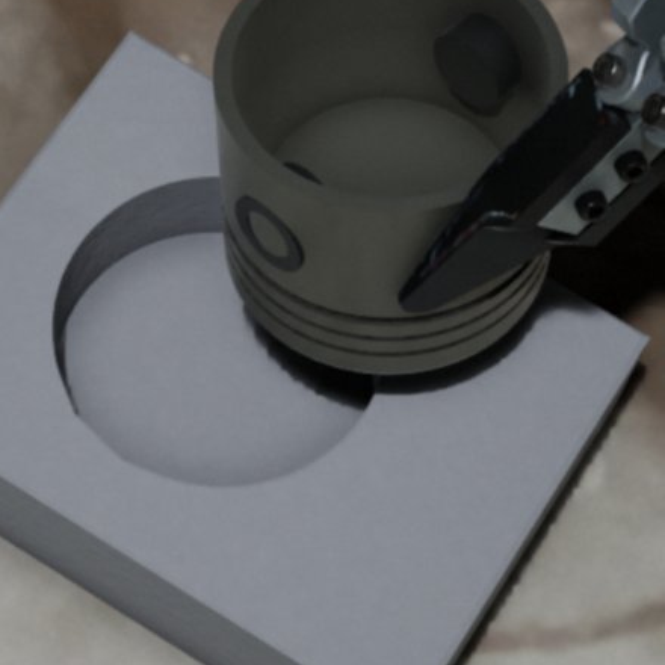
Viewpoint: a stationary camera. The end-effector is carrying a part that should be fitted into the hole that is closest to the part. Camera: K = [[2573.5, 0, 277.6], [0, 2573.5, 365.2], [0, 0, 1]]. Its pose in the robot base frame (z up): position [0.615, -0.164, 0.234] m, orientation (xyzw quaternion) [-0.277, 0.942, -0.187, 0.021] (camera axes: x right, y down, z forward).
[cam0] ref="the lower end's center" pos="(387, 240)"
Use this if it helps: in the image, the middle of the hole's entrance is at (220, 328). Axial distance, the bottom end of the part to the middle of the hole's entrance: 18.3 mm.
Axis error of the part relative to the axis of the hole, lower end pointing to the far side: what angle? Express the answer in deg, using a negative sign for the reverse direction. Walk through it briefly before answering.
Lower end at (387, 240)
50 mm back along its center line: (390, 69)
If it were straight, that would be at (417, 120)
The difference has a component of 48.1 px to the far side
At about 5.18 px/mm, that's 48.1 / 5.18 = 9.3 mm
Its back end leans asin(9.3 / 50) = 11° that way, so its lower end points to the near side
Answer: -11
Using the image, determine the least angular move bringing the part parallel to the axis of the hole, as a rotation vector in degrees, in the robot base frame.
[-7, -10, 0]
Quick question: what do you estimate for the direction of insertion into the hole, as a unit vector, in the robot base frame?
[0.00, 0.00, -1.00]
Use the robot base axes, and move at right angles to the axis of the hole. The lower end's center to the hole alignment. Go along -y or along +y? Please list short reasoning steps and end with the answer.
Move right ≈ -28.2 mm, along [-0.93, -0.38, 0.00]
Move to the far side ≈ -16.2 mm, along [0.38, -0.93, 0.00]
y: -28.2 × -0.38 + -16.2 × -0.93 = 25.8 mm
Answer: +y
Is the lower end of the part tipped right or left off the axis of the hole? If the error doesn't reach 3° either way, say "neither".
Right
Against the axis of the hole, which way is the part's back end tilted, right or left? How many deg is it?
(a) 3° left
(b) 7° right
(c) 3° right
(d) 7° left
d
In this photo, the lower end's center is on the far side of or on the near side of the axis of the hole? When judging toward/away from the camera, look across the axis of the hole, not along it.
Far side
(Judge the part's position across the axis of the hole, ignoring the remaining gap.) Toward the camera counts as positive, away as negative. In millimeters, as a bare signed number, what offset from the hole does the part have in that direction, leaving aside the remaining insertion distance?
-16.2
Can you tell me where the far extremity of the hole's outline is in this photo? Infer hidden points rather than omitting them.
(250, 176)
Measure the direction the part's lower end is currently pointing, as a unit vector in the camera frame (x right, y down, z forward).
[0.02, 0.55, 0.84]
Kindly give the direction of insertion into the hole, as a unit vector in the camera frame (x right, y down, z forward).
[-0.06, 0.36, 0.93]
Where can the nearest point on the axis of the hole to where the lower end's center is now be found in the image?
(224, 290)
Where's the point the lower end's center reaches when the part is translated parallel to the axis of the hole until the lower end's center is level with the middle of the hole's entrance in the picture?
(377, 278)
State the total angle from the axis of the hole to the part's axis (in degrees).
13°
